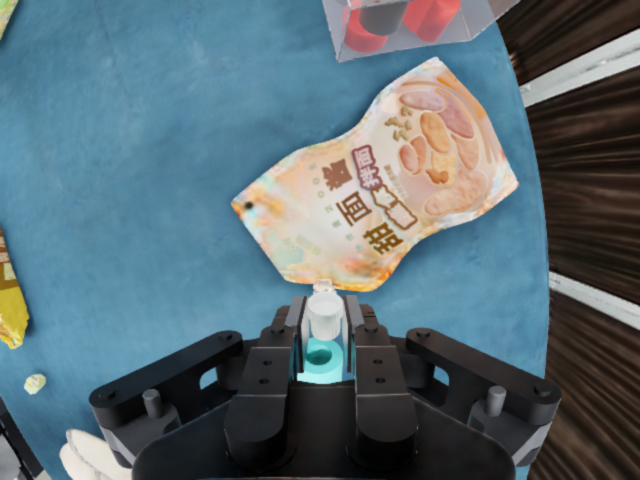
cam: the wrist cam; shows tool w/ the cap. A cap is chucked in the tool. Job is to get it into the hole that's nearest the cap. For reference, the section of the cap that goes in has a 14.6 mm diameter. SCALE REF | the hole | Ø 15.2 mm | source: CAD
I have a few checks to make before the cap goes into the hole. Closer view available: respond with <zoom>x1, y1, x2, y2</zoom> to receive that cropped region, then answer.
<zoom>260, 290, 390, 420</zoom>
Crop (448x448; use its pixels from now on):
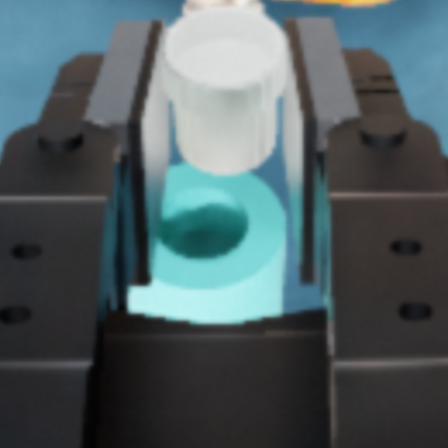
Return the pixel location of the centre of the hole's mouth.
[201, 223]
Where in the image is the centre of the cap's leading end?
[226, 139]
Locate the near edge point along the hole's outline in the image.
[201, 260]
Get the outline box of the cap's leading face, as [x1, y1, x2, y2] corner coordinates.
[176, 104, 276, 176]
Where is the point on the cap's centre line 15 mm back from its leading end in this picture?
[224, 66]
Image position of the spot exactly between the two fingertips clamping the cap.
[225, 102]
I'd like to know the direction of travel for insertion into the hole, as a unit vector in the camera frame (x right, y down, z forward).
[0.02, 0.85, 0.52]
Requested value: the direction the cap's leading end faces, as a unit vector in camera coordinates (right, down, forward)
[0.03, 0.86, 0.52]
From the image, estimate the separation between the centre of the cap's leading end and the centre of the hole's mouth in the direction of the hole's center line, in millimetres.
23.4 mm
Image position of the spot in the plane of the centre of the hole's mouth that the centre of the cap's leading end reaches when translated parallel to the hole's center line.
[226, 235]
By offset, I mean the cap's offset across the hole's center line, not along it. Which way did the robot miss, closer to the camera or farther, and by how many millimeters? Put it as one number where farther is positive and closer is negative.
-2.8 mm
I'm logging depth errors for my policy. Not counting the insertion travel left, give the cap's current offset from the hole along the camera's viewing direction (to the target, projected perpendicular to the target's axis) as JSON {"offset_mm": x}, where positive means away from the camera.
{"offset_mm": -2.8}
